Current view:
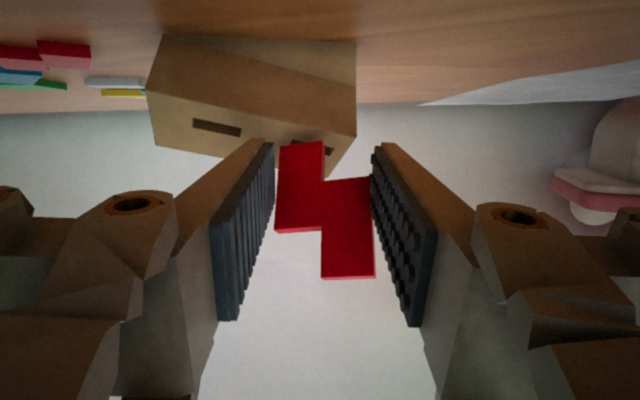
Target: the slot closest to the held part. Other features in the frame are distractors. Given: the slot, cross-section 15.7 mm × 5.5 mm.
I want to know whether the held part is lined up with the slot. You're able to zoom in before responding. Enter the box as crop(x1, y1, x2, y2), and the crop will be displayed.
crop(220, 70, 440, 290)
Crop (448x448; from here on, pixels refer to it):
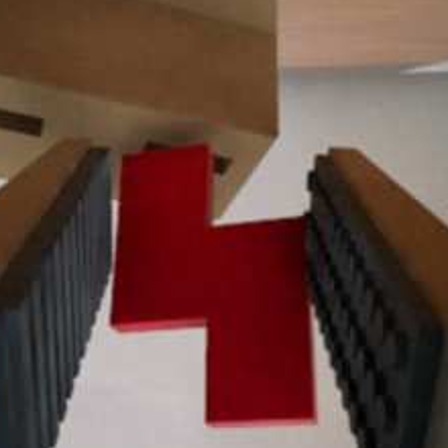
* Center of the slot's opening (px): (186, 158)
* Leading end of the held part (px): (168, 156)
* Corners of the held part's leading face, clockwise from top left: (121, 154), (207, 142), (214, 157), (131, 168)
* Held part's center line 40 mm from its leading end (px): (157, 394)
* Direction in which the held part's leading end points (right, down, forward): [0.02, -0.91, 0.41]
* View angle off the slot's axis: 55.7°
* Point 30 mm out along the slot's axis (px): (178, 317)
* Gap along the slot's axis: 4 mm
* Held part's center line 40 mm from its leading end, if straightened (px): (152, 391)

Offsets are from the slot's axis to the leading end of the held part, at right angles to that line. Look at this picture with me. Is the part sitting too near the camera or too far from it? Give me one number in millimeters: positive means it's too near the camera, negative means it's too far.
+6 mm

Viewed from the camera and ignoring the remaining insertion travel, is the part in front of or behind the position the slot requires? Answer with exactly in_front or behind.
in_front

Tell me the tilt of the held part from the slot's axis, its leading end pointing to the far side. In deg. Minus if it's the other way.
-1.8

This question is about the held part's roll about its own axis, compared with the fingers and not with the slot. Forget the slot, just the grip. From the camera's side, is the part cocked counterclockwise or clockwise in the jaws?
counterclockwise

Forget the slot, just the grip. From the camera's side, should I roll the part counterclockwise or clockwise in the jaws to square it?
clockwise

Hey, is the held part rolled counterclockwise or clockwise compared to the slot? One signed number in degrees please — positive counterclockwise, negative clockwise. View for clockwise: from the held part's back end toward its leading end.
33.5

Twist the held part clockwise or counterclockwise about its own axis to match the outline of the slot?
Clockwise
